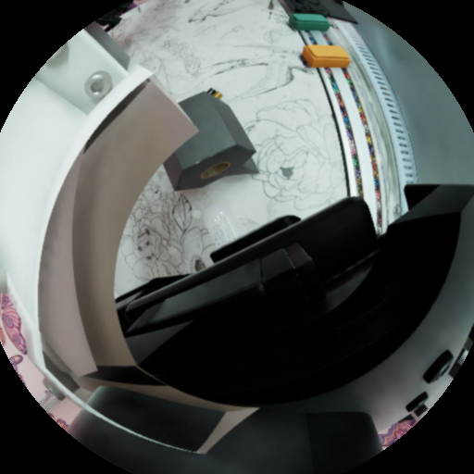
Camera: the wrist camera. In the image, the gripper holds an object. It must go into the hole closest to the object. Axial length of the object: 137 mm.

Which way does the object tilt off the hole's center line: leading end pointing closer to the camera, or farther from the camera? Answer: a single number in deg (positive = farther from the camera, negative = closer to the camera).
4

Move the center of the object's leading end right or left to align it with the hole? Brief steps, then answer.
Leading end at (212, 205), hole at (215, 170)
Gap along the axis ≈ 21.5 mm
Pushed straight in, it lands at (198, 175)
Its miss has a component of 17.7 px left
Scale that way ≈ 1.56 px/mm
Offset = 17.7 / 1.56 = 11.3 mm
=> right
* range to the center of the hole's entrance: 12.1 cm
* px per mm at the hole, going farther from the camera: 0.4
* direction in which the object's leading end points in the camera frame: [-0.45, -0.89, -0.01]
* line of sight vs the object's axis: 78 deg
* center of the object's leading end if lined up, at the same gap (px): (229, 199)
